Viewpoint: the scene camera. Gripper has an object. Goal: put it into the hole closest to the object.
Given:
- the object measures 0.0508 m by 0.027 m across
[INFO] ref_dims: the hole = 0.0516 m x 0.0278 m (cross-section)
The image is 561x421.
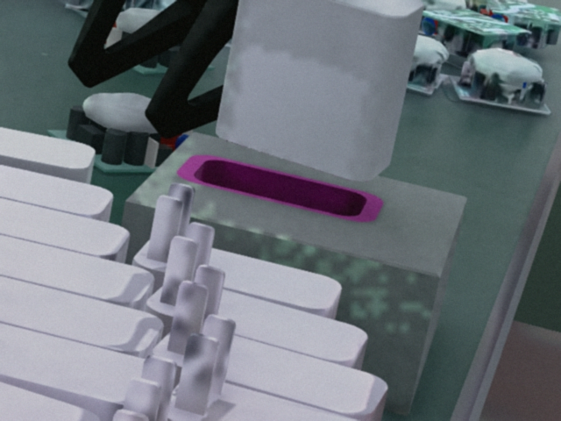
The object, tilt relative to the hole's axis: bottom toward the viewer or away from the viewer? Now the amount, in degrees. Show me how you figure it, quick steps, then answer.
If it were straight, the object would be seen about 75° from end-on
It's seen about 70° from end-on
Its top leans 75 - 70 = 5° toward the viewer, so its bottom points away from the viewer
=> Away, 5°
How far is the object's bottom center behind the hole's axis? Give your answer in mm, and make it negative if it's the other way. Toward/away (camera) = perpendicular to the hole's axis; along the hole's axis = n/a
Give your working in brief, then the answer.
Bottom at [302, 148], hole at [281, 187]
Gap along the axis ≈ 13.6 mm
Pushed straight in, it lands at [293, 190]
Its miss has a component of 0.8 px toward the viewer
Scale that way ≈ 0.94 px/mm
Offset = 0.8 / 0.94 = 0.9 mm
=> -0.9
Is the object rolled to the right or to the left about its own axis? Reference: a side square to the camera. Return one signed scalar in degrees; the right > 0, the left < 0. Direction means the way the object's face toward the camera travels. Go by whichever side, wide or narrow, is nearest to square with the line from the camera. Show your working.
Across its bottom, its midline runs from [226, 123] to [380, 173]
Square to the camera, that would run from [219, 131] to [385, 164]
So it's rolled about 18° to the left
=> -18
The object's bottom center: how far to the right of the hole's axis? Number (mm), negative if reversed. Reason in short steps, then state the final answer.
Bottom at [302, 148], hole at [281, 187]
Gap along the axis ≈ 13.6 mm
Pushed straight in, it lands at [293, 190]
Its miss has a component of 13.2 px to the right
Scale that way ≈ 3.31 px/mm
Offset = 13.2 / 3.31 = 4.0 mm
=> +4.0
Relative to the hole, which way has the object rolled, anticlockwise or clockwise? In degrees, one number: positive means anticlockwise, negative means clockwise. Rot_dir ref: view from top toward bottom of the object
-11
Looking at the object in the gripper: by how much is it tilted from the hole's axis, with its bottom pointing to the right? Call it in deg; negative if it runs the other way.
0
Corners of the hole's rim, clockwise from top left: [208, 156], [369, 195], [357, 219], [189, 178]
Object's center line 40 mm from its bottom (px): [327, 22]
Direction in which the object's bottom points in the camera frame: [-0.18, 0.91, 0.38]
